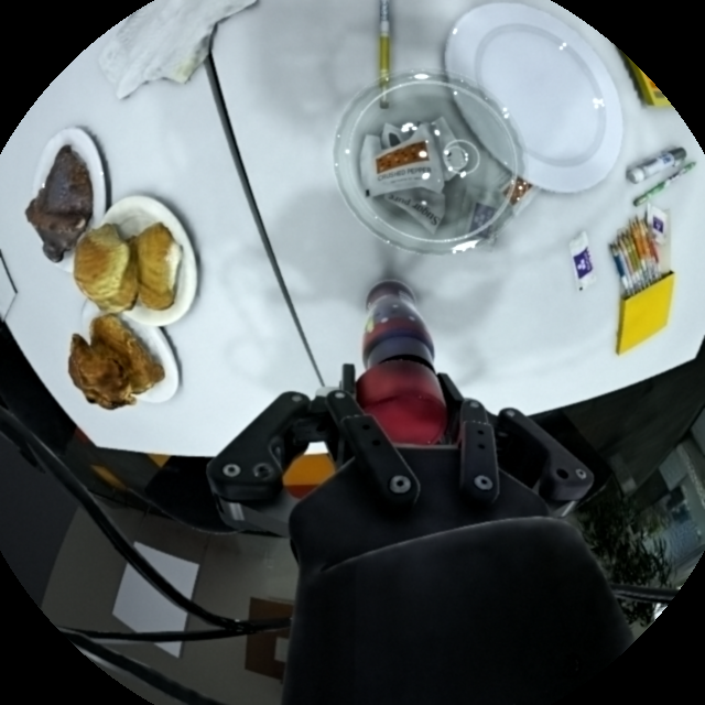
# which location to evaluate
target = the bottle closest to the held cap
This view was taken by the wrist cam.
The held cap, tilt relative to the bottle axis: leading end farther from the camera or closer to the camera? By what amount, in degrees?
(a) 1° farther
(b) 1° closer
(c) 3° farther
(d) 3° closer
c
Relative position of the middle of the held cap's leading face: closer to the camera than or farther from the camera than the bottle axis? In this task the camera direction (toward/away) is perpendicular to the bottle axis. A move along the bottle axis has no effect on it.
farther
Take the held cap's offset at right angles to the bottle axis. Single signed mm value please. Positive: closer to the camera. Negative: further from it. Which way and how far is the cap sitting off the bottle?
-2.1
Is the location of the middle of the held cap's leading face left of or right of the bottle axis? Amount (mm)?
left, 4.8 mm
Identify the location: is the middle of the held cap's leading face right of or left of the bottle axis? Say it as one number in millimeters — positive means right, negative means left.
-4.8
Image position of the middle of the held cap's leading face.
[395, 395]
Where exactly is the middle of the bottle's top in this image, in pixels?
[402, 382]
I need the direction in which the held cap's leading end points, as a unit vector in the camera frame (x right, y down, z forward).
[0.05, -0.55, 0.84]
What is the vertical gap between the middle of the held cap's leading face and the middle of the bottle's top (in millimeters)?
8.5 mm
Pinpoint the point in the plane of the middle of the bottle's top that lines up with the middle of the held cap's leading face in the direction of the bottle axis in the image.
[394, 385]
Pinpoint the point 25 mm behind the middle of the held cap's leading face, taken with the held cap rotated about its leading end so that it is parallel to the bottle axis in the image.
[399, 428]
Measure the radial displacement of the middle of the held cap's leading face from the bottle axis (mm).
5.2 mm
